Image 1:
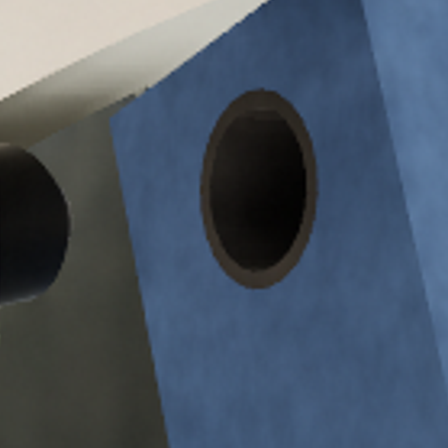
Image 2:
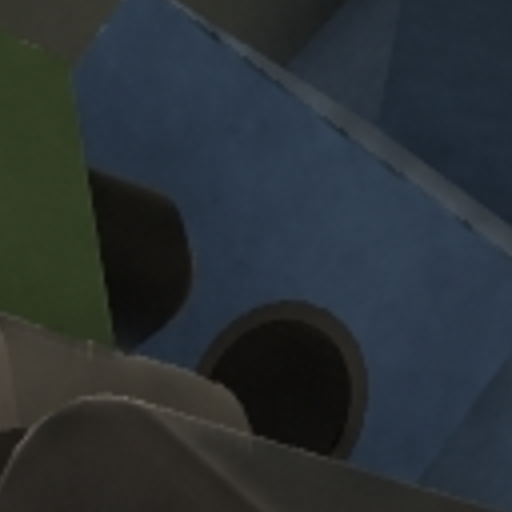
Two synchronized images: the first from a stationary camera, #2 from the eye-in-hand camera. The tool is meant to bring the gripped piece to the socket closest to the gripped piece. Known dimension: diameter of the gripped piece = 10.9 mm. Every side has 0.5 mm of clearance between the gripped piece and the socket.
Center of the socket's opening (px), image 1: (256, 189)
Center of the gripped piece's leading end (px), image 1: (41, 216)
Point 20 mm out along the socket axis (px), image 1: (21, 182)
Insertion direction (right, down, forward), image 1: [0.81, -0.01, 0.59]
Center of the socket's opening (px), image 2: (274, 404)
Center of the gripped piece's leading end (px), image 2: (165, 282)
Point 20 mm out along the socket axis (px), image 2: (103, 326)
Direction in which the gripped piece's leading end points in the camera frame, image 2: [0.80, 0.26, 0.55]
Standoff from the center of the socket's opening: 16.3 mm
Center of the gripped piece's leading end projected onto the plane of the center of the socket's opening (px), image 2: (299, 349)
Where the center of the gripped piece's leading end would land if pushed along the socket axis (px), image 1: (228, 220)

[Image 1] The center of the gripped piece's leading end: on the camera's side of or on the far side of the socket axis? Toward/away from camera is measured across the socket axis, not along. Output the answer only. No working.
Far side

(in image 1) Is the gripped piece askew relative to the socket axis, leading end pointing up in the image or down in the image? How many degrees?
Up, 8°

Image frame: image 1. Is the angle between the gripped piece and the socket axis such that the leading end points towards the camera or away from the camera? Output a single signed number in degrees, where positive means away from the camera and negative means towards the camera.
14

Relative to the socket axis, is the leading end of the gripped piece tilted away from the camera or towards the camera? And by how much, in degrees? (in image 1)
Away, 14°

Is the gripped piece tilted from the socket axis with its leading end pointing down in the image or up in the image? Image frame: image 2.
Up
